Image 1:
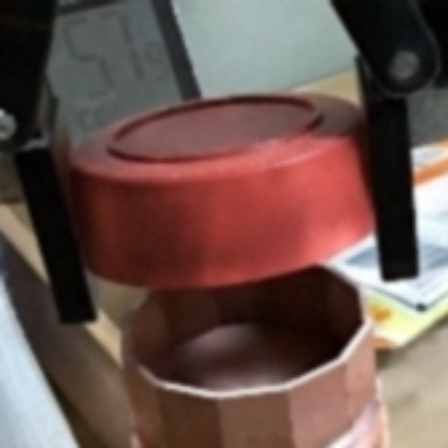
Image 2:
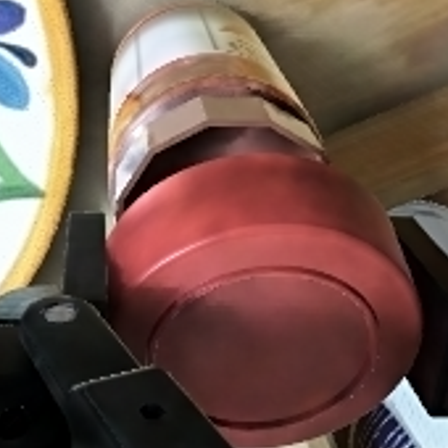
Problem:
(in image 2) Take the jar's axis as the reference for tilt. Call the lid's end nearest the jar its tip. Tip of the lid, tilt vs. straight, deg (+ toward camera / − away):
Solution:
12°
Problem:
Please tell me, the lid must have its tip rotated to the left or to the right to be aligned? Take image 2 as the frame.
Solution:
To the left.
